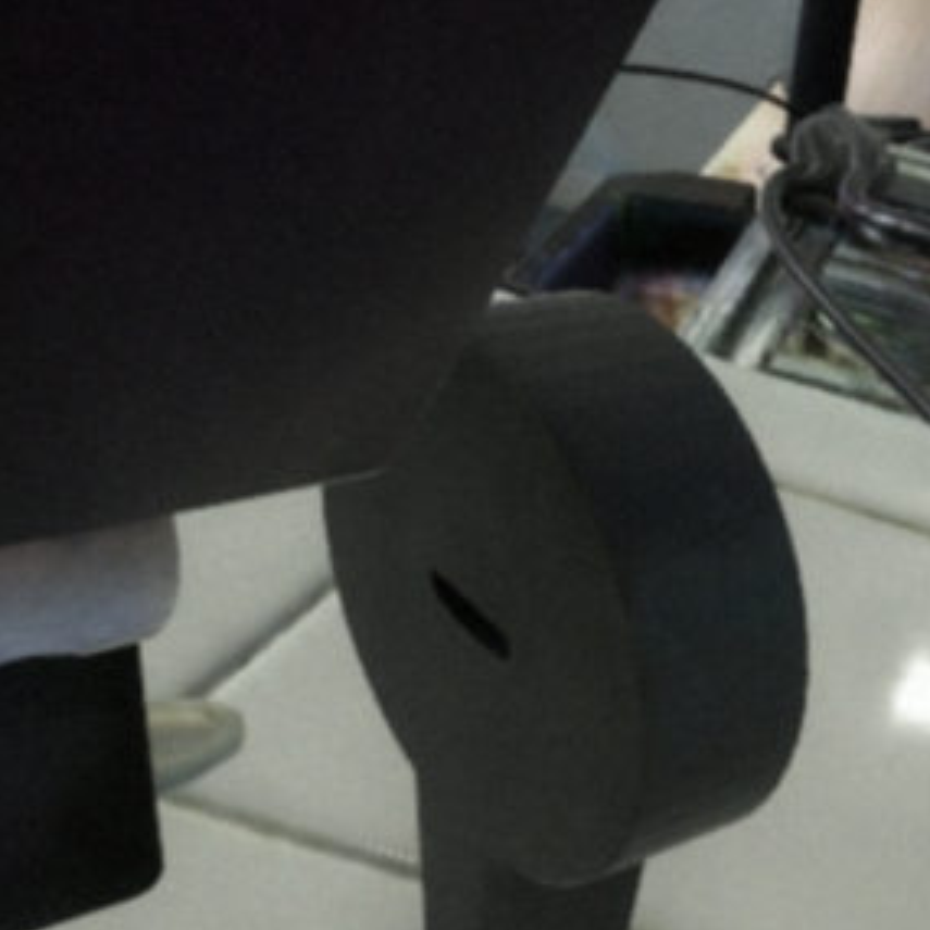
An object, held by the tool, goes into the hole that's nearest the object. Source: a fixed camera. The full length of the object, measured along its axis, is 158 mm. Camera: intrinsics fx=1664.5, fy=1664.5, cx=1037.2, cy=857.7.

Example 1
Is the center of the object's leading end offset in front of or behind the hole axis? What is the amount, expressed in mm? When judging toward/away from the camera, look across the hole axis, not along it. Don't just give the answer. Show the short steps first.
Leading end at [242, 721], hole at [468, 616]
Gap along the axis ≈ 19.1 mm
Pushed straight in, it lands at [467, 657]
Its miss has a component of 14.0 px away from the viewer
Scale that way ≈ 5.61 px/mm
Offset = 14.0 / 5.61 = 2.5 mm
Answer: behind, 2.5 mm
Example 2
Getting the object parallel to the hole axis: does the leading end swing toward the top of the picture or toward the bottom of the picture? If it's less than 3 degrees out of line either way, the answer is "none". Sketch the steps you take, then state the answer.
Leading end at [242, 721]
10 mm back along its center line: [104, 761]
If it were straight, that would be at [104, 760]
The difference has a component of 1.5 px toward the bottom of the picture
At about 14.26 px/mm, that's 1.5 / 14.26 = 0.1 mm
Its rear end leans asin(0.1 / 10) = 1° that way, so its leading end points toward the top of the picture
Answer: none
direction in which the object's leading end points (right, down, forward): [0.69, -0.35, 0.64]
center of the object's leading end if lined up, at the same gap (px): [238, 677]
